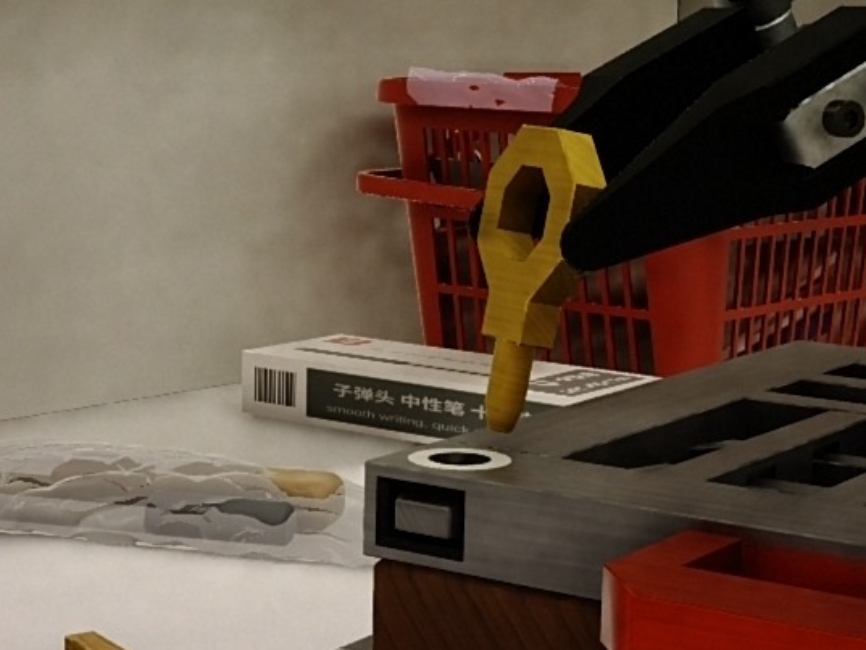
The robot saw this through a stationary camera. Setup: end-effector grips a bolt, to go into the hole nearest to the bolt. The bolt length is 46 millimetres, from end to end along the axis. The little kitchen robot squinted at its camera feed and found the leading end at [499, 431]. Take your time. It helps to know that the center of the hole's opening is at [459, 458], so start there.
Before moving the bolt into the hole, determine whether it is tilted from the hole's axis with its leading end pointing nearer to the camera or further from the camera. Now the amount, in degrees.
5° nearer
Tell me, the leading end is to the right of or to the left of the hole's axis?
Right
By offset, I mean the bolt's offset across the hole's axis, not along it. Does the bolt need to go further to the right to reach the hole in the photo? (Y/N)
N
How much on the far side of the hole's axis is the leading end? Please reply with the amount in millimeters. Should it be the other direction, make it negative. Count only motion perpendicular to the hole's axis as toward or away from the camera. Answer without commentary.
7.5
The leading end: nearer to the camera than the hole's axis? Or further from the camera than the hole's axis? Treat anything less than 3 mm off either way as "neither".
Further
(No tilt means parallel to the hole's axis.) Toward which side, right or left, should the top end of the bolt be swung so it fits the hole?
left
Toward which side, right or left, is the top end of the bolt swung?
right
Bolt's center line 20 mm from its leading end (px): [524, 299]
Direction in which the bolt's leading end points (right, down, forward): [-0.19, 0.98, 0.04]
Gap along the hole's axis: 2.7 mm
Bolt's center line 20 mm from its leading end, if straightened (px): [502, 297]
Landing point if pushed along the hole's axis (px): [498, 449]
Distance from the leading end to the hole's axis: 9.5 mm
